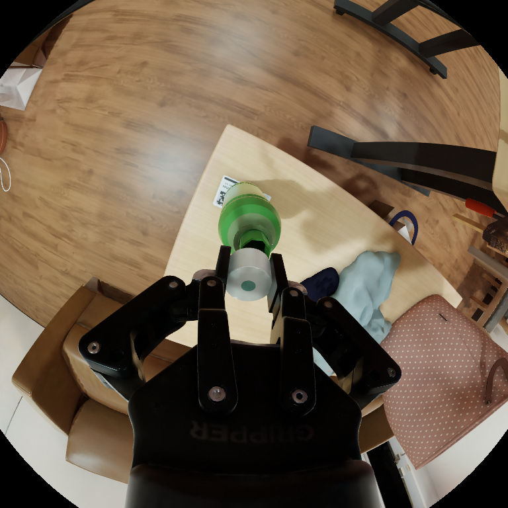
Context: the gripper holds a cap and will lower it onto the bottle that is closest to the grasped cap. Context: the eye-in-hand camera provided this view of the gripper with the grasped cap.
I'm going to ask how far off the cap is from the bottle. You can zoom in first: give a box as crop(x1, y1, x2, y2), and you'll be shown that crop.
crop(200, 210, 300, 310)
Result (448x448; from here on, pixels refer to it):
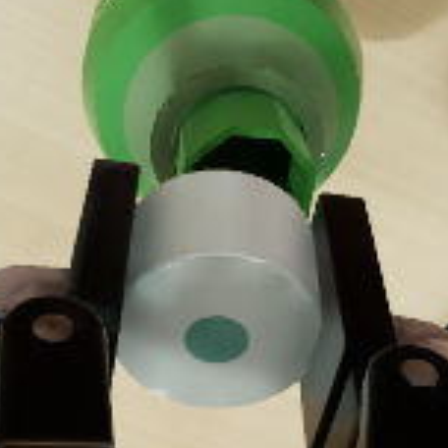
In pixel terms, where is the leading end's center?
[217, 247]
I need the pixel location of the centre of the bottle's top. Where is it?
[248, 191]
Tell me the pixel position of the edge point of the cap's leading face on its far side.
[233, 317]
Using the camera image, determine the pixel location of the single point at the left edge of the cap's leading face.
[123, 258]
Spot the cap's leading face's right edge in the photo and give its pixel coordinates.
[313, 236]
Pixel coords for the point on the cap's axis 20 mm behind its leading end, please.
[216, 337]
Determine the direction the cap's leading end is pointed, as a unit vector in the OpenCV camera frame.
[-0.01, -0.58, 0.81]
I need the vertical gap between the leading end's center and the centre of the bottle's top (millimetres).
18.7 mm
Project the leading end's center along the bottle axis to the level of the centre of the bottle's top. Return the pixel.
[210, 195]
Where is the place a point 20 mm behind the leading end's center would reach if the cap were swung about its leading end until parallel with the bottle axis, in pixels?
[227, 317]
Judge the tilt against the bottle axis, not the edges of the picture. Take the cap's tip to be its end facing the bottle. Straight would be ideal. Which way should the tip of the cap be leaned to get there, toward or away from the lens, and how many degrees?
Away from the lens, 9°
